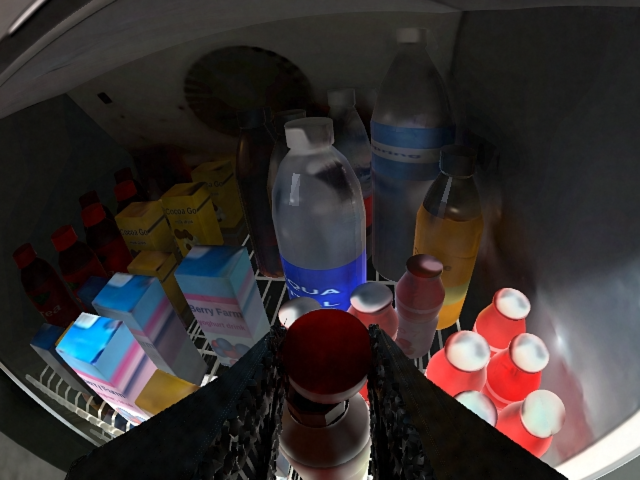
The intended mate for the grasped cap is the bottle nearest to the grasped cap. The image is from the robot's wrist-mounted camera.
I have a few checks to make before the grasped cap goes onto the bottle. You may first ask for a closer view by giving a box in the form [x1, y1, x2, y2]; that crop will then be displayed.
[260, 280, 440, 460]
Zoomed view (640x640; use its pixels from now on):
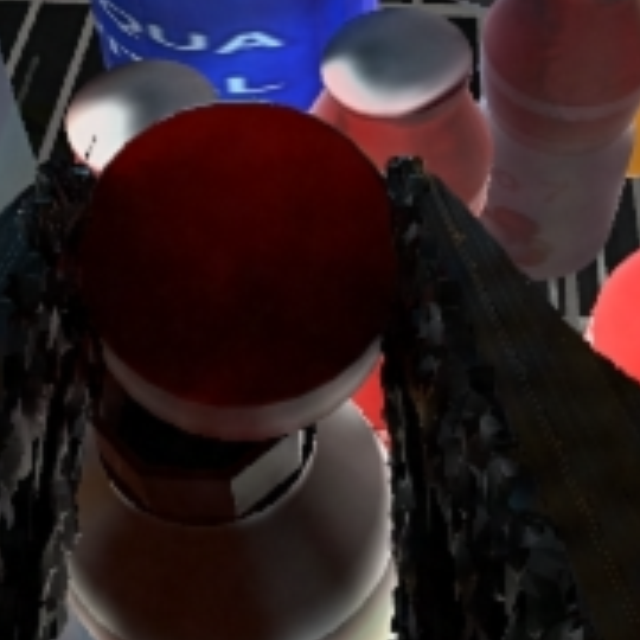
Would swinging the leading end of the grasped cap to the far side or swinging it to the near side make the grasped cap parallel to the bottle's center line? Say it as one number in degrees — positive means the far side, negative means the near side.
-19
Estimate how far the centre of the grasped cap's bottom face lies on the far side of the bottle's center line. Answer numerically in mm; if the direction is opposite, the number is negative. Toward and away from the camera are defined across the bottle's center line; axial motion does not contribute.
+1.2
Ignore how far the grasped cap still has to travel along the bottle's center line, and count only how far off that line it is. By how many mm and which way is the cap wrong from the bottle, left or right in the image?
6.7 mm right
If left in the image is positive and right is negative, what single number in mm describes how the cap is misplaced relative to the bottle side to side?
-6.7 mm
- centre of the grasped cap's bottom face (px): [242, 289]
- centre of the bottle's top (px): [194, 384]
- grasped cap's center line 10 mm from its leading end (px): [240, 262]
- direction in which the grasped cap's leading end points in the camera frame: [0.04, 0.61, 0.79]
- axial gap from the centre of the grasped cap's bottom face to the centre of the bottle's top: 15.9 mm
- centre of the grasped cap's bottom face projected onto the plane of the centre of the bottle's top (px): [252, 364]
